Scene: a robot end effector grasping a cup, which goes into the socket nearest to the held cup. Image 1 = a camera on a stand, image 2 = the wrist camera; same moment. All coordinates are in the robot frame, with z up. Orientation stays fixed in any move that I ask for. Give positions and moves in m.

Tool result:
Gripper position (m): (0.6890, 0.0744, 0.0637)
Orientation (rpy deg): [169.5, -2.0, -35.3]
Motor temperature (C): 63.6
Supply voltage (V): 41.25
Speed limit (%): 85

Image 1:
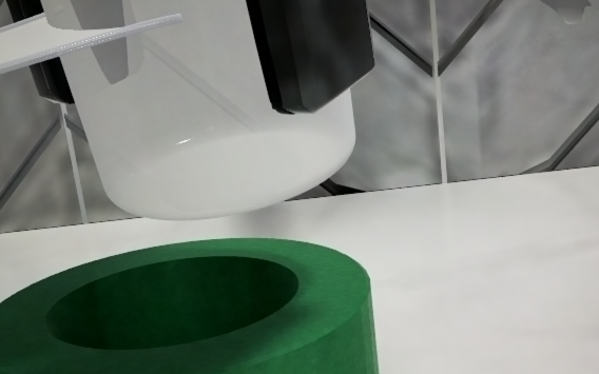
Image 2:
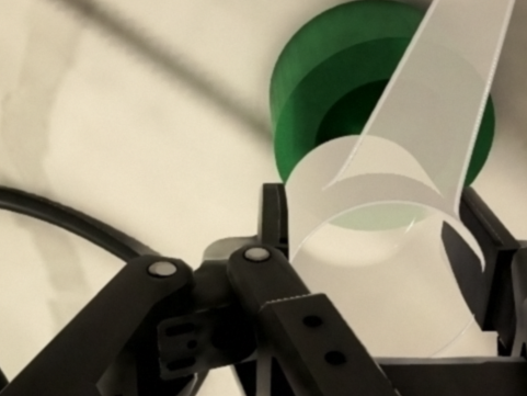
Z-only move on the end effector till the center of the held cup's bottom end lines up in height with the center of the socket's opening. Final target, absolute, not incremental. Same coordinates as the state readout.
(0.6890, 0.0744, 0.0408)
